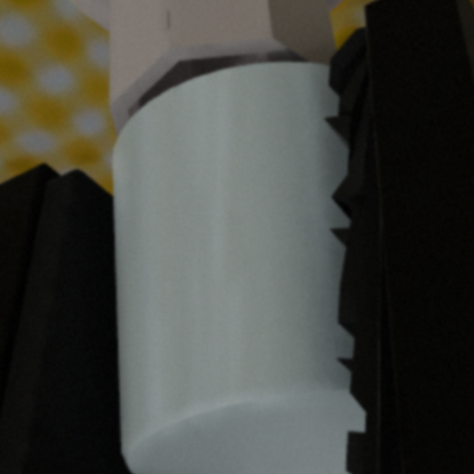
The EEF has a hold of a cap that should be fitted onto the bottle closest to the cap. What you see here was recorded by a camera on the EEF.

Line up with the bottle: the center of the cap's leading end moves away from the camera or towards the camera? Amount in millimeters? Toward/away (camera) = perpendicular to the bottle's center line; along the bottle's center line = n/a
towards, 1.8 mm
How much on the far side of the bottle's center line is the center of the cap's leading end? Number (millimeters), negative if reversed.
1.8
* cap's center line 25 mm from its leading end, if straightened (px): x=298, y=423
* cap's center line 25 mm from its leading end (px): x=301, y=440
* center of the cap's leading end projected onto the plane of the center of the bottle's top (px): x=264, y=137
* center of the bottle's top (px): x=230, y=127
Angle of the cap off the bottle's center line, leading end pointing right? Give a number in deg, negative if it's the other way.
0
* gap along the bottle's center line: 1.9 mm
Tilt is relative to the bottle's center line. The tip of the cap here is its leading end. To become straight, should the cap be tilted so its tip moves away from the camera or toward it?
It should be tilted so its tip moves away from the camera.
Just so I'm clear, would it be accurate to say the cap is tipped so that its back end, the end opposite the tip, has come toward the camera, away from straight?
No
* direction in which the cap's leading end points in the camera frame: [-0.12, -0.87, 0.48]
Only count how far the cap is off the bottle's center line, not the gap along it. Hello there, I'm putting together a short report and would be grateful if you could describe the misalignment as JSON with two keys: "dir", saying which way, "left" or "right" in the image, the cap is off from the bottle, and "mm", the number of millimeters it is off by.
{"dir": "right", "mm": 2.8}
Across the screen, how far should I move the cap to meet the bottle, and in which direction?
2.8 mm to the left
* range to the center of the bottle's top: 8.3 cm
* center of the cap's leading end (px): x=266, y=154
